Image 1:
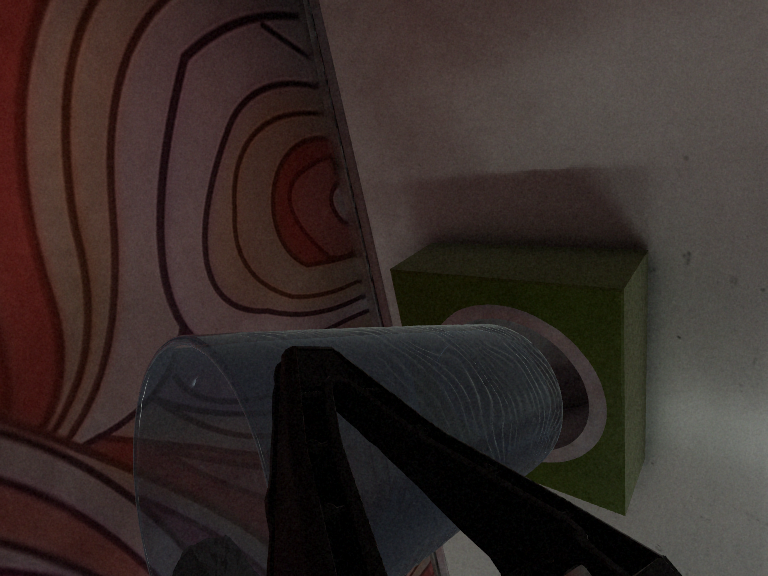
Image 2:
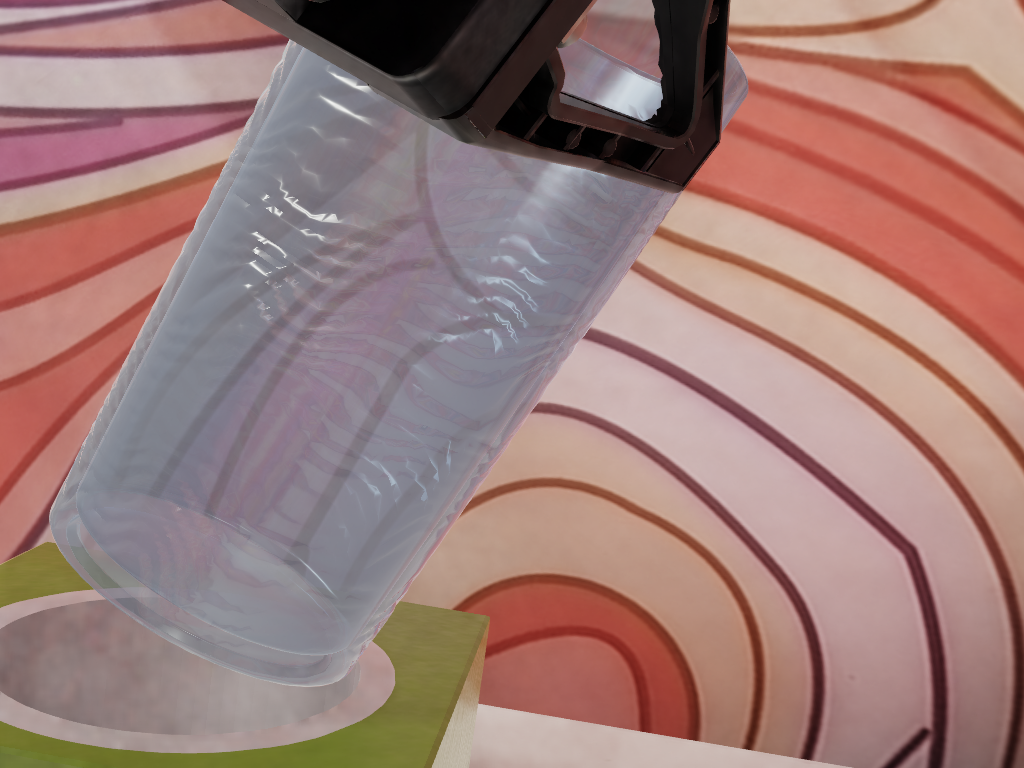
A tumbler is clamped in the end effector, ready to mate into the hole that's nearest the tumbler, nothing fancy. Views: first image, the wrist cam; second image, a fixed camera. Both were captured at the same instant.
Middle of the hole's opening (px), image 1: (508, 386)
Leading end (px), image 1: (492, 396)
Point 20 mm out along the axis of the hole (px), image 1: (489, 410)
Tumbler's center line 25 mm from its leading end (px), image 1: (461, 407)
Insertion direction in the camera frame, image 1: [0.61, -0.41, 0.67]
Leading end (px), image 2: (204, 590)
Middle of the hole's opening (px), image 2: (178, 656)
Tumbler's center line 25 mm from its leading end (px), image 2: (266, 485)
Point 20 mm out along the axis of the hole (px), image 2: (189, 560)
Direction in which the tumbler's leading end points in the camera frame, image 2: [-0.52, 0.85, 0.07]
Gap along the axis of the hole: 14.0 mm
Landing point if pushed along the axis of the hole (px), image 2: (196, 656)
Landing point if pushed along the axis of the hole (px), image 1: (505, 380)

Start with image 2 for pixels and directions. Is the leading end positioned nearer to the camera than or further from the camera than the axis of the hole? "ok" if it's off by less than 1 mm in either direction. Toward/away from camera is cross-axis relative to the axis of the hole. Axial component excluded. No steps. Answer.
ok

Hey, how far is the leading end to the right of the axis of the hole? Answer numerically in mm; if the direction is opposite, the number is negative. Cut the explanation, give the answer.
3.6

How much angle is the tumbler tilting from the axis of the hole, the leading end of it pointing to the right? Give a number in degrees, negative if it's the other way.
-23.0

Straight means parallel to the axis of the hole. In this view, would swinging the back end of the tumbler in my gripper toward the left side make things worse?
No

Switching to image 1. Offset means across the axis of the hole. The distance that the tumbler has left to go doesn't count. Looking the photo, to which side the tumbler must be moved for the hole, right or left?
Right

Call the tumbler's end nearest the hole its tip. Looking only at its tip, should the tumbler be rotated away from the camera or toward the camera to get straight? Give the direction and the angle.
Toward the camera, 17.2°

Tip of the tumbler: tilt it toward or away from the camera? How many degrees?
Toward, 17.2°

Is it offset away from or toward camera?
Toward

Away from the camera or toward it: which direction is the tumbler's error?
Toward the camera.
